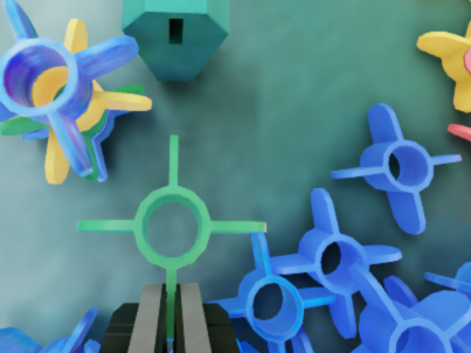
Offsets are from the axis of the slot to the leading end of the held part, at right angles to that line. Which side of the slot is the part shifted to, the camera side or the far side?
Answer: The far side, 14.1 mm.

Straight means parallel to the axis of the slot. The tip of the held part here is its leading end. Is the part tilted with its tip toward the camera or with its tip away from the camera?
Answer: It's tilted 10° with its tip away from the camera.

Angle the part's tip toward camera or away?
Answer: toward

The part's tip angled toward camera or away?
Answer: away

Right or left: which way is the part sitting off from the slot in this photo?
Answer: right

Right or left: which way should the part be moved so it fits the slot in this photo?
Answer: left
